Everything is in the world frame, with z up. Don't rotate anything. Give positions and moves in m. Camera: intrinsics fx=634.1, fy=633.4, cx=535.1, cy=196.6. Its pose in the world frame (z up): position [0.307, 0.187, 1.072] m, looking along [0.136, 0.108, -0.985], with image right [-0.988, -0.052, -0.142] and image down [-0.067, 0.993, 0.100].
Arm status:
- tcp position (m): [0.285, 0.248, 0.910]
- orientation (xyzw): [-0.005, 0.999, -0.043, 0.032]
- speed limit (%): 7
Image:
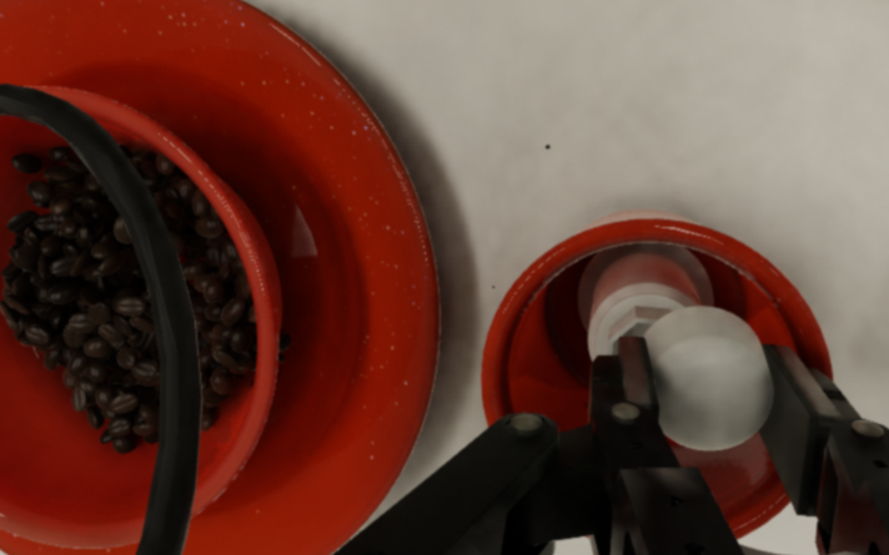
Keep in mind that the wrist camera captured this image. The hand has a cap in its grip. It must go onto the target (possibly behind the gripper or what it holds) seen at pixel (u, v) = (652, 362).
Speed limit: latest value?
7%
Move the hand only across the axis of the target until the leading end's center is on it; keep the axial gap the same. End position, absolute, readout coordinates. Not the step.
[0.296, 0.254, 0.910]
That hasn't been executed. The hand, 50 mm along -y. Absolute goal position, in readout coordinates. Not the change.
[0.285, 0.198, 0.910]
